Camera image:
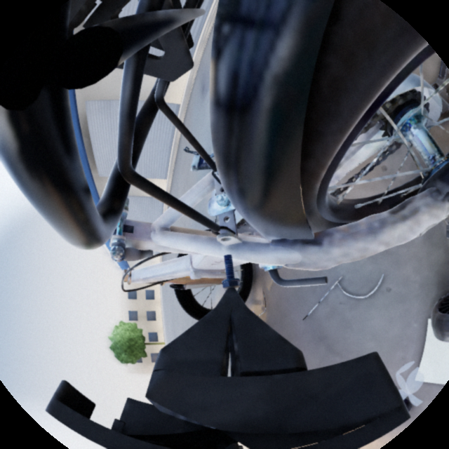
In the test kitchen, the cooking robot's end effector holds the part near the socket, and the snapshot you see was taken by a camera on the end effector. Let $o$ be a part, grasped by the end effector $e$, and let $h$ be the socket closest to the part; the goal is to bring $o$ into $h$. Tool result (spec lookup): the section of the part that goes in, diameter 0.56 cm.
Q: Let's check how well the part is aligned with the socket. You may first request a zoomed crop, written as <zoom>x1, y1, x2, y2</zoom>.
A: <zoom>170, 210, 270, 310</zoom>
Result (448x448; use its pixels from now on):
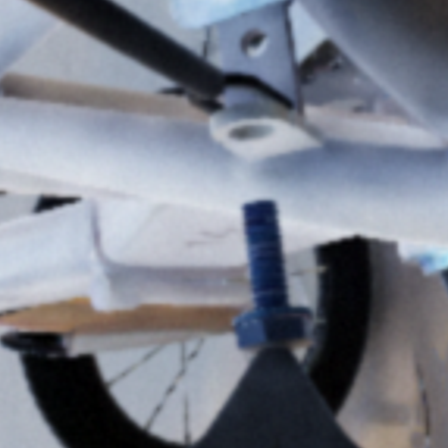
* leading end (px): (259, 206)
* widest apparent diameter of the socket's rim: 47 px
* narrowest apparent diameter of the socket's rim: 15 px
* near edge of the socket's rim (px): (250, 124)
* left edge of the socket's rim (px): (228, 134)
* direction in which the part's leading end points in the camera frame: [-0.11, -0.87, 0.48]
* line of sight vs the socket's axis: 71°
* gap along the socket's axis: 11 mm
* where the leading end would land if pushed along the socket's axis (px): (252, 138)
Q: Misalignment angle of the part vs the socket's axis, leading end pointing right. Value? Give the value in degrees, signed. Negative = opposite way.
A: -1
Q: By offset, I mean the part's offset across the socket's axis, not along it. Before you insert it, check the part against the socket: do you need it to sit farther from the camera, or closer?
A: Closer
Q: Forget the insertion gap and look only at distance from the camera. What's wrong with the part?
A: Too far from the camera.
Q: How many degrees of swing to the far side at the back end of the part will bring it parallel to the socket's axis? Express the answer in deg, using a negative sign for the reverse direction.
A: 5
